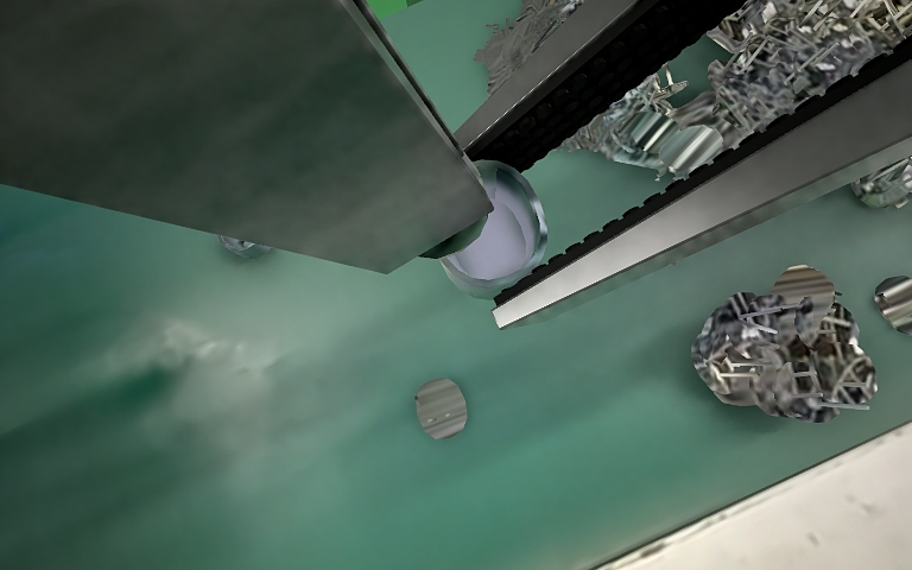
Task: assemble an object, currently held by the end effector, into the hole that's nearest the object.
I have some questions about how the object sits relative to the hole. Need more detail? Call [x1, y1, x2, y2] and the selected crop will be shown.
[260, 20, 580, 340]
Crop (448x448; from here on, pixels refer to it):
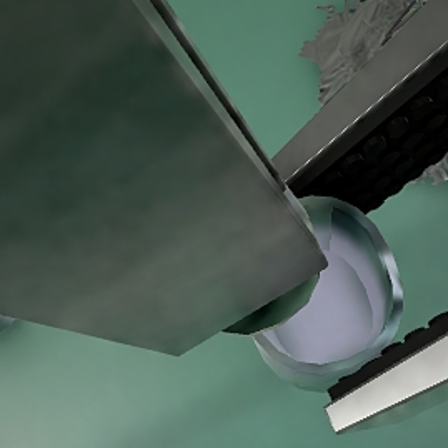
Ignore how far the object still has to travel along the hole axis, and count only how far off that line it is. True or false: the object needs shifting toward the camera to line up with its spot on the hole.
True
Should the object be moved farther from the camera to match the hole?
No
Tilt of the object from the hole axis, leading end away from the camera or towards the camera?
Away
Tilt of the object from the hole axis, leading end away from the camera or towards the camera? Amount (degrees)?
5° away
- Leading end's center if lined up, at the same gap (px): (315, 267)
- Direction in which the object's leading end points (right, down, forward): [0.29, 0.13, 0.95]
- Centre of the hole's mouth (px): (317, 281)
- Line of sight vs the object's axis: 27°
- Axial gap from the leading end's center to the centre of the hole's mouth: 5.0 mm
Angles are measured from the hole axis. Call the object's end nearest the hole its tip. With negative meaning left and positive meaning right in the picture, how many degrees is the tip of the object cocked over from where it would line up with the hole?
13°
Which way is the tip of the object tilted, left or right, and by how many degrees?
Right, 13 degrees
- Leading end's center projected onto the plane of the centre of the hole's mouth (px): (248, 266)
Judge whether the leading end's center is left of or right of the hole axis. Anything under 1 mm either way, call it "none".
Left
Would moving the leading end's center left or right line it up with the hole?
Right
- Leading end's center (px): (243, 250)
